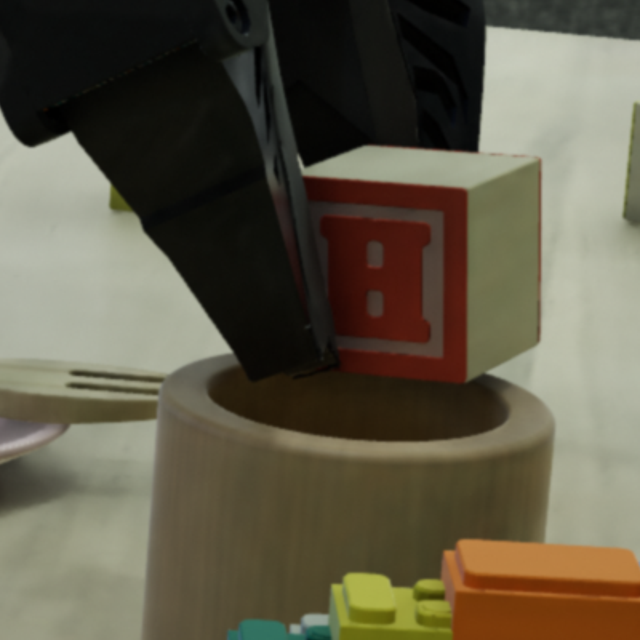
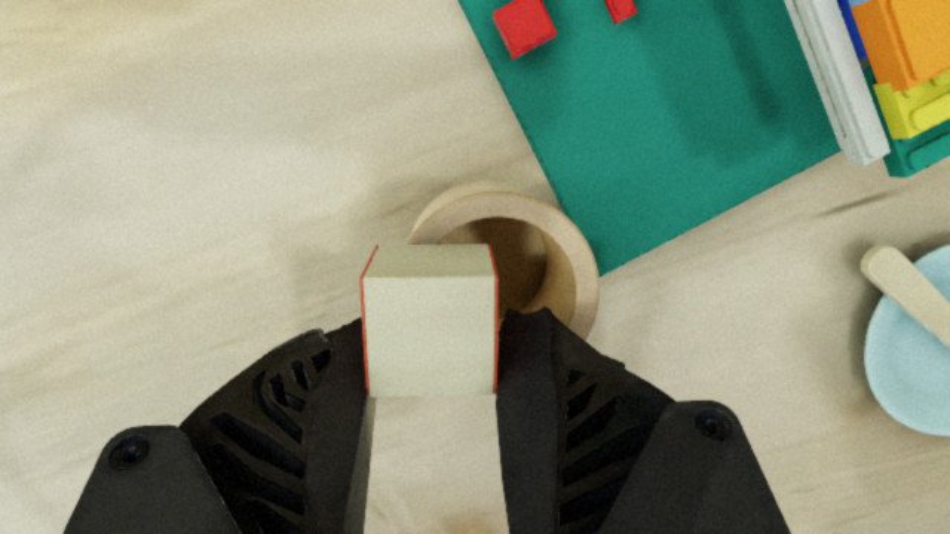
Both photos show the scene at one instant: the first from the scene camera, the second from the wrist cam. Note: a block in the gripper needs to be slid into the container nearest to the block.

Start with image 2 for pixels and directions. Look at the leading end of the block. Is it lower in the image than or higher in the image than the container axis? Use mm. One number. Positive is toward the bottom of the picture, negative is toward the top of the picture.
-1

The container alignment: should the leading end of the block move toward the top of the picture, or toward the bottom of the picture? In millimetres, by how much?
1 mm down

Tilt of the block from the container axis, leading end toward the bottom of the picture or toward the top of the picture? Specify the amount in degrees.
5° up

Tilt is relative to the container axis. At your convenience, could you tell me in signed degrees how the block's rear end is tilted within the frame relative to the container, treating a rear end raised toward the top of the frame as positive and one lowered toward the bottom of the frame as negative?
-5°

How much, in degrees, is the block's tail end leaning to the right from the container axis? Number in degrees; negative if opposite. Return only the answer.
0
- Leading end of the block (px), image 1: [414, 355]
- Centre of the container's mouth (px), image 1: [358, 398]
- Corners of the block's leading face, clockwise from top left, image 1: [284, 367], [366, 328], [540, 344], [465, 384]
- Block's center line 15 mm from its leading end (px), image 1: [414, 257]
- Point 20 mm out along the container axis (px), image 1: [369, 265]
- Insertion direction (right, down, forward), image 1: [-0.08, 0.97, 0.22]
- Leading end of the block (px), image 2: [434, 295]
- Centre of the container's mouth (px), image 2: [497, 296]
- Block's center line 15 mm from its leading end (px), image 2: [432, 315]
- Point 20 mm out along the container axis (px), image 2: [504, 316]
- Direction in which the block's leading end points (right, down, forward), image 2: [-0.04, -0.29, 0.96]
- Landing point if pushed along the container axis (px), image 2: [434, 292]
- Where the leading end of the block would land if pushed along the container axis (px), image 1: [412, 375]
